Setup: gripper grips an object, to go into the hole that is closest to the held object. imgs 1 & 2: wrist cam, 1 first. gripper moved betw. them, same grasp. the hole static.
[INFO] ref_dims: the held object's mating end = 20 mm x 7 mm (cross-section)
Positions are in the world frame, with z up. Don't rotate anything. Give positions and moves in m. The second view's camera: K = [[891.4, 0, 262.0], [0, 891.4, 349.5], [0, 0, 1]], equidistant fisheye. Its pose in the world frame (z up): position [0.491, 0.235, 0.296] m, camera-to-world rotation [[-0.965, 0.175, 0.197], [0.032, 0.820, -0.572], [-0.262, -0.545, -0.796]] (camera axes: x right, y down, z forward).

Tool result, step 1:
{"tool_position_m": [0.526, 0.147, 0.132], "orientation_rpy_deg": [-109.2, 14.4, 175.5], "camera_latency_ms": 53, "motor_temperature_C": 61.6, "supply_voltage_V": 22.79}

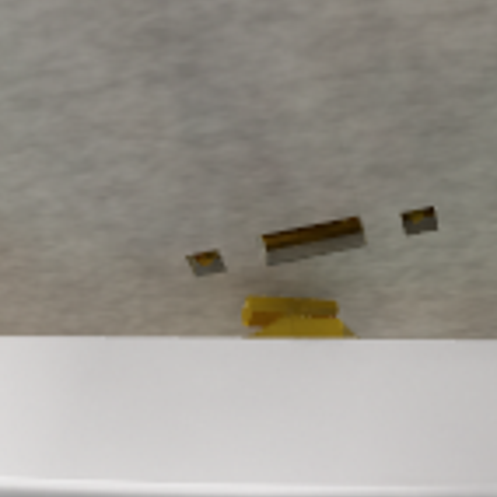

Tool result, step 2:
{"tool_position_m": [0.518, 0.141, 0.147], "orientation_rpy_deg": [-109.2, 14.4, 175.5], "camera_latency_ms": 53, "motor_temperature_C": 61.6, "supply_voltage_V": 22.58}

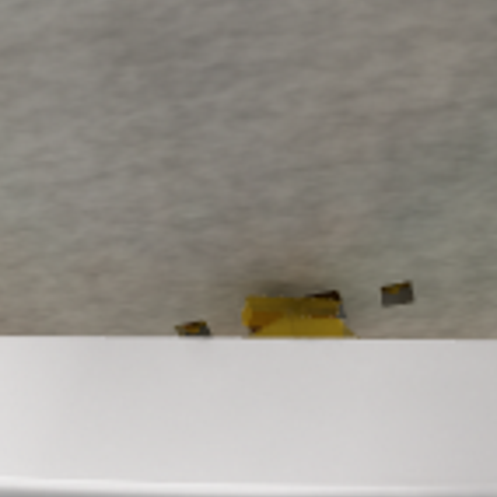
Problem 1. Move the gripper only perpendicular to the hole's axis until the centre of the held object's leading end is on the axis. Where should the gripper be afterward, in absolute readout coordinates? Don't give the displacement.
[0.518, 0.141, 0.141]

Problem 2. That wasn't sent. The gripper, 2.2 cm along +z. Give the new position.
[0.518, 0.141, 0.169]
